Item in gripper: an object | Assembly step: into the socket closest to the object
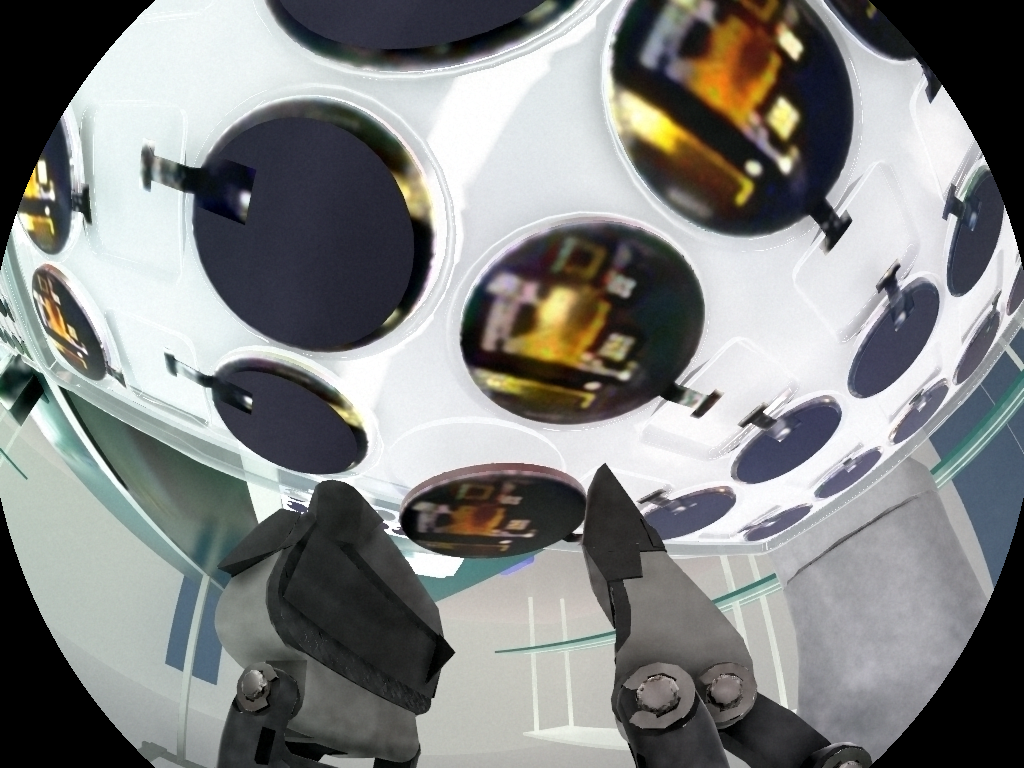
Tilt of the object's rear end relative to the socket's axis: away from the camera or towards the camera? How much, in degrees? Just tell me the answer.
Towards, 3 deg
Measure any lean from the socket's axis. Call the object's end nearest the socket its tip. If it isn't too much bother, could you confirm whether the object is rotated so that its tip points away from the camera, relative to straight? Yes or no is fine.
Yes
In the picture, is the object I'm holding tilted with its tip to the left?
Yes
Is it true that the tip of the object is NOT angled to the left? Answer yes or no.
no
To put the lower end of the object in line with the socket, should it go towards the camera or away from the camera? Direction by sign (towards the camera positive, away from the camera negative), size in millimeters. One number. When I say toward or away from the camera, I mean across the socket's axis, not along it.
-3.9
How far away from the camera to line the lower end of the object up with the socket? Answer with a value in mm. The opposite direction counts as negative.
+3.9
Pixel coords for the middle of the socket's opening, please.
[474, 479]
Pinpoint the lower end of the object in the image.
[494, 514]
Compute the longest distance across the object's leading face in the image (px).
187 px
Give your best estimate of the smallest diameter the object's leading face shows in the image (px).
88 px
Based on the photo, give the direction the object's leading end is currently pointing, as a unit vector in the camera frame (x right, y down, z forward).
[-0.12, -0.66, 0.74]
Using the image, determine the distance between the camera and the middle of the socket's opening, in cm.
9.9 cm
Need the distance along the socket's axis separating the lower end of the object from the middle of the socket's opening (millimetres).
12.2 mm
